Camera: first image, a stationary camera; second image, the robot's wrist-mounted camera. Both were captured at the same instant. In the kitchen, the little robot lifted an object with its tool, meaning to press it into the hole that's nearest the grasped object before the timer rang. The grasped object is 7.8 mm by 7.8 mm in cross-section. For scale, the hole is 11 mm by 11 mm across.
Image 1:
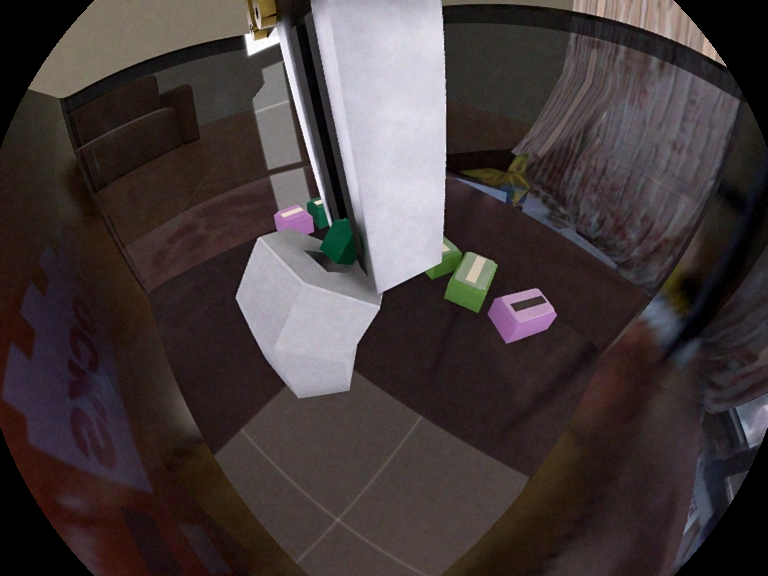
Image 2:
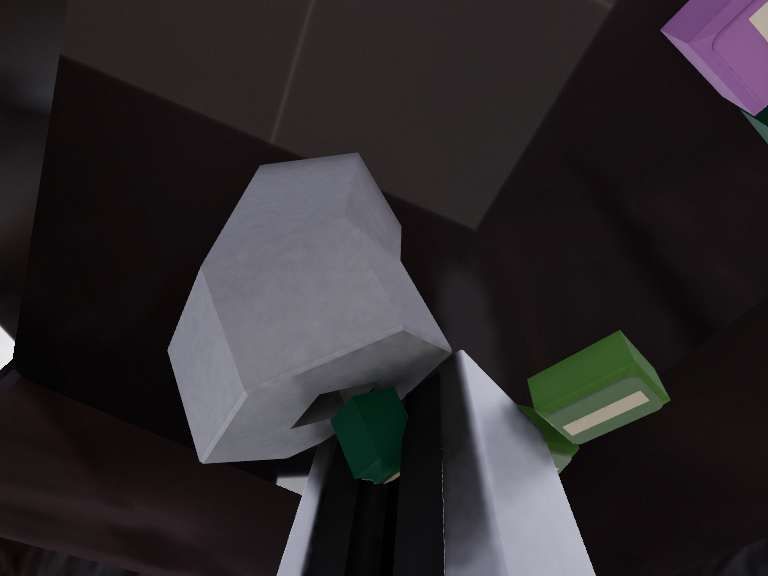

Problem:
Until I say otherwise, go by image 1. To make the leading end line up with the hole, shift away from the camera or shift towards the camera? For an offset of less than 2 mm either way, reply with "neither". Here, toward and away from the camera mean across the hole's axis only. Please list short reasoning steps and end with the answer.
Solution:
Image 1: leading end at (336, 257), hole at (327, 261)
Image 2: leading end at (361, 403), hole at (335, 404)
Let g be the gap along the axis, d the offset away from image 1's camera, and s the offset to the right in image 1
s ≈ 1.5 mm
In image 1 it looks 2.3 mm out along the axis: 0.95 g + 0.31 d = 2.3
In image 2 it looks 3.8 mm across the axis (right is positive): 1.0 d + 0.03 s = 3.8
Solving: g = 1.2 mm, d = 3.8 mm
=> Towards
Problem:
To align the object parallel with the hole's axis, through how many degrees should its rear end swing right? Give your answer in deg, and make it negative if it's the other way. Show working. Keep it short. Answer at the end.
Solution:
Leading end at (336, 257)
10 mm back along its center line: (352, 227)
If it were straight, that would be at (352, 227)
The difference has a component of 0.0 px left
At about 3.53 px/mm, that's 0.0 / 3.53 = 0.0 mm
Its rear end leans asin(0.0 / 10) = 0° that way
=> 0
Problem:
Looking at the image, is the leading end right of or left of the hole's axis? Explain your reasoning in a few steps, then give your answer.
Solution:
Leading end at (336, 257), hole at (327, 261)
Gap along the axis ≈ 1.2 mm
Pushed straight in, it lands at (334, 260)
Its miss has a component of 5.1 px right
Scale that way ≈ 3.48 px/mm
Offset = 5.1 / 3.48 = 1.5 mm
=> Right
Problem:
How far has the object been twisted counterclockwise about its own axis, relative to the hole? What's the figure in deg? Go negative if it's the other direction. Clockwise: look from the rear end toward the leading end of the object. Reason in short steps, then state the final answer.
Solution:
Across its leading end, its midline runs from (327, 250) to (344, 264)
Matched to the hole, that would run from (327, 250) to (344, 264)
So it's rolled about 0°
=> 0
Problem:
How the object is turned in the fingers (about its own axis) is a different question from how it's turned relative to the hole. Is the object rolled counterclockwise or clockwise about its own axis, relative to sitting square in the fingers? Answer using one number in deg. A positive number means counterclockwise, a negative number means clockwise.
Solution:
21
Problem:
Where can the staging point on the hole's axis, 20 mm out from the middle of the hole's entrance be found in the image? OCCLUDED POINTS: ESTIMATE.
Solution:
(362, 198)
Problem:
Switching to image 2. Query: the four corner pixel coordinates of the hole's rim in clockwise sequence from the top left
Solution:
(319, 394), (380, 380), (348, 413), (290, 429)
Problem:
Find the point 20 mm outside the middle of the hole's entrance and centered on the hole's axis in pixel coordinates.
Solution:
(393, 537)
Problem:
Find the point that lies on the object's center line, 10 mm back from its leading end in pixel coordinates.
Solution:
(389, 464)
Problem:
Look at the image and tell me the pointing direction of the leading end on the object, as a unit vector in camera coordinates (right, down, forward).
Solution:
[-0.42, -0.79, 0.44]
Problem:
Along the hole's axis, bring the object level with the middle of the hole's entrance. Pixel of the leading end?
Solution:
(358, 396)
